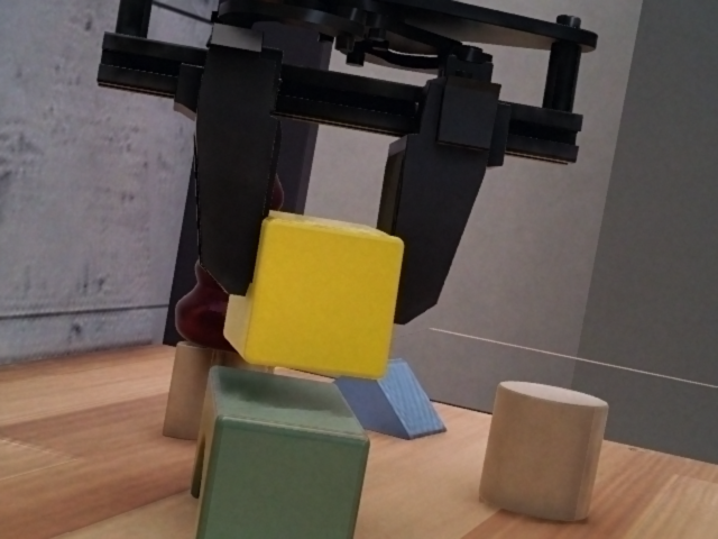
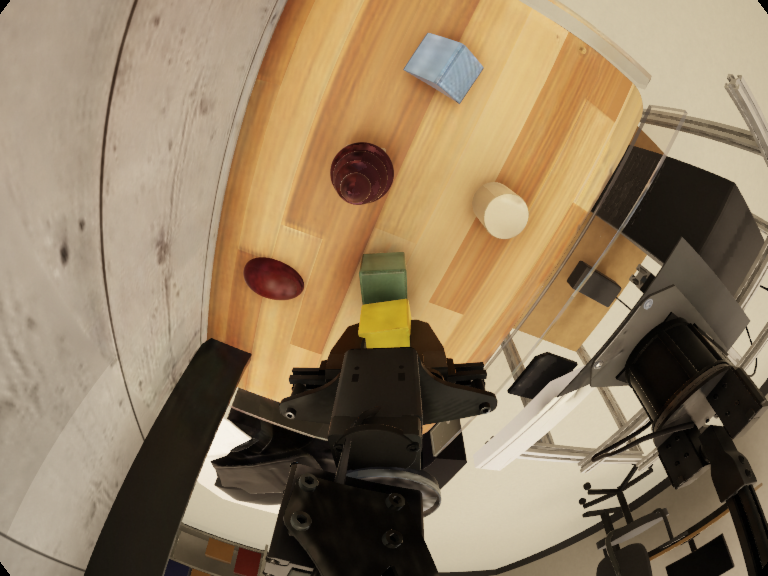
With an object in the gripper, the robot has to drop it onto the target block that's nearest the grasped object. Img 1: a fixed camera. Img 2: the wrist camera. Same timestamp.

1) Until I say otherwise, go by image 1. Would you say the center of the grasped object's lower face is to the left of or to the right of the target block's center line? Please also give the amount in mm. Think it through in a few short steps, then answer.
Leading end at [300, 359], target block at [283, 396]
Gap along the axis ≈ 8.3 mm
Pushed straight on, it lands at [294, 398]
Its miss has a component of 10.4 px to the right
Scale that way ≈ 4.8 px/mm
Offset = 10.4 / 4.8 = 2.2 mm
Answer: Right, 2.2 mm

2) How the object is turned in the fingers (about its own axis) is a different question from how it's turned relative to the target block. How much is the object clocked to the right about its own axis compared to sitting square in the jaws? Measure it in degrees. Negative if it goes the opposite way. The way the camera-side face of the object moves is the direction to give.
7

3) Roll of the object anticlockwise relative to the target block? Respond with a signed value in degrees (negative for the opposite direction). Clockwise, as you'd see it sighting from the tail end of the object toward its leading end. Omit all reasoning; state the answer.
7

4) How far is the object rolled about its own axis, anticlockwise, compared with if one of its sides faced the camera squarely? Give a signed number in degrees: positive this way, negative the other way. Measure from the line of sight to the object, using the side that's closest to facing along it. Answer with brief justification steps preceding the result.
Across its leading end, its midline runs from [231, 350] to [368, 368]
Square to the camera, that would run from [231, 347] to [370, 370]
So it's rolled about 13° anticlockwise
Answer: 13
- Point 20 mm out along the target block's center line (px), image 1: [300, 302]
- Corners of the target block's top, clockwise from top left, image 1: [210, 363], [338, 382], [372, 437], [216, 414]
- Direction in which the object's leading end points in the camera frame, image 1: [-0.17, 0.98, 0.08]
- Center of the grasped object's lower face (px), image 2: [388, 319]
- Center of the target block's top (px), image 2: [385, 312]
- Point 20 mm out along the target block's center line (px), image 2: [385, 331]
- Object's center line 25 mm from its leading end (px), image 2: [388, 345]
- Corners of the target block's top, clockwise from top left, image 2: [358, 272], [406, 270], [408, 346], [367, 347]
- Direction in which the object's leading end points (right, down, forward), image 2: [0.02, -0.52, 0.85]
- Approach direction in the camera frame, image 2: [0.02, -0.51, 0.86]
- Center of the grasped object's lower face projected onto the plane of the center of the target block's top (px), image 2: [388, 312]
